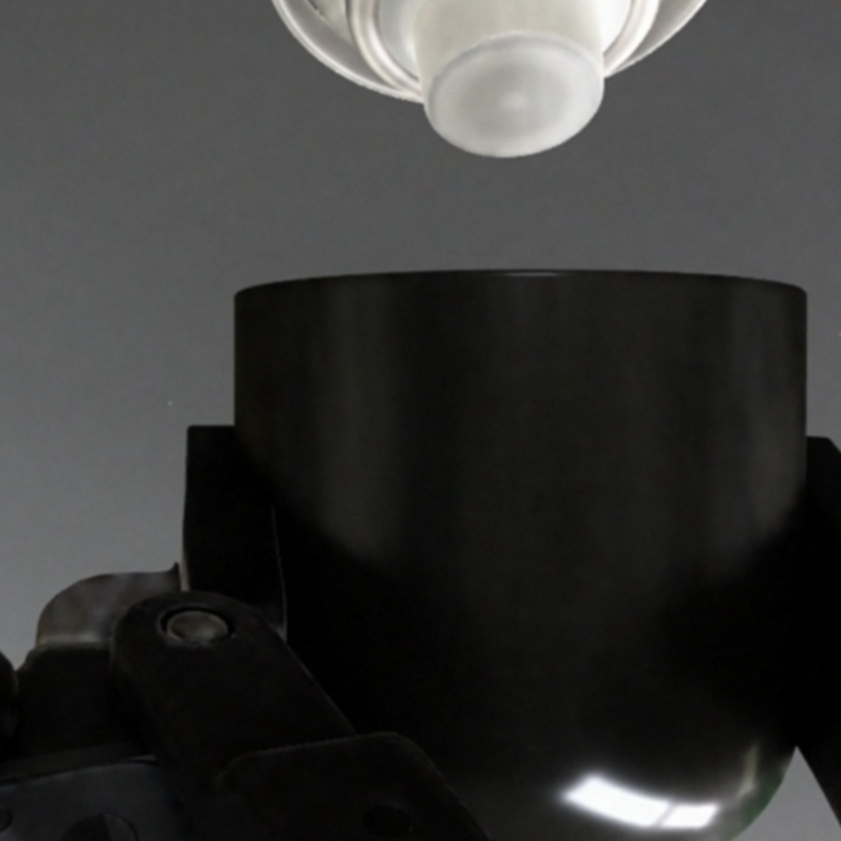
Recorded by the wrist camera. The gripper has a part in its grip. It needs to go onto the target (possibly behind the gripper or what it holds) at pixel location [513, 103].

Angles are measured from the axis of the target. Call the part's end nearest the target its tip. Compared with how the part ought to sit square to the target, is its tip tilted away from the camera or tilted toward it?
Toward it
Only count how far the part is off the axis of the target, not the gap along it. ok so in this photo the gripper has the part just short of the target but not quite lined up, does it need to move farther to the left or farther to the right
farther to the right
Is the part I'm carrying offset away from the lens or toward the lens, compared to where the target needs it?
It's offset away from the lens.
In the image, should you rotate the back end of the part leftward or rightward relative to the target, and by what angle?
Rightward, 6°
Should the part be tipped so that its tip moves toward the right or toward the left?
Its tip should move toward the left.
